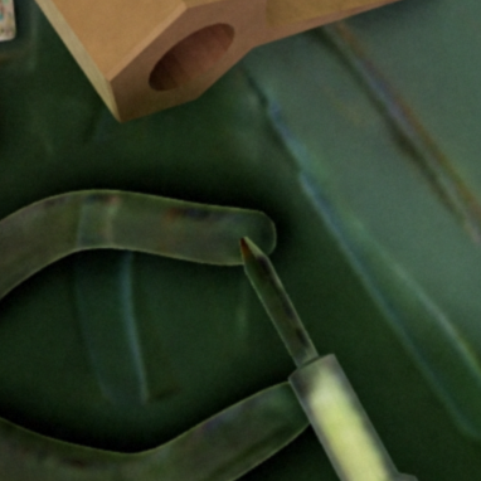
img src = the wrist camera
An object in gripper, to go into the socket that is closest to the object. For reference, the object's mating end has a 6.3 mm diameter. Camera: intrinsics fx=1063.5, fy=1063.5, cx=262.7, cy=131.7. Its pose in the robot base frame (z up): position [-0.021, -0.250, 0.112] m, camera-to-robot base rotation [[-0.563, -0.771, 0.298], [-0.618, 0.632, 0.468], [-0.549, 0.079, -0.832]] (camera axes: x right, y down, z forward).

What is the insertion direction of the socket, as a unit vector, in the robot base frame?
[1.00, 0.00, 0.00]

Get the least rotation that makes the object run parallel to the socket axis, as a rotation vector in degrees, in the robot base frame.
[0, -4, 6]

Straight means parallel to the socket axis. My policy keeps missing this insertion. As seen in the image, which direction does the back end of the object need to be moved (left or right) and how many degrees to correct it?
Right, 7 degrees

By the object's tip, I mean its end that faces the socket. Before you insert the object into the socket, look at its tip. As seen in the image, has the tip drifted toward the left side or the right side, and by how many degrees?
The right side, 7 degrees

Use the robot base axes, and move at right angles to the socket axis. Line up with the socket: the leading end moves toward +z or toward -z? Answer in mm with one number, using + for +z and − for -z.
-2.6

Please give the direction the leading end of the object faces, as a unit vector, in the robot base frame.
[0.99, -0.10, -0.06]
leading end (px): (242, 238)
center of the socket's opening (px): (192, 57)
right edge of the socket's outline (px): (234, 28)
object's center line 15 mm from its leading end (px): (328, 400)
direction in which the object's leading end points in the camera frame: [-0.46, -0.83, 0.30]

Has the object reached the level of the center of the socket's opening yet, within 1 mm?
no
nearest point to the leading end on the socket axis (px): (295, 200)
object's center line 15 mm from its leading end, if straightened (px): (347, 388)
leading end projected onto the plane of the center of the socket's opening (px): (142, 94)
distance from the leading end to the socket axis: 5.5 mm
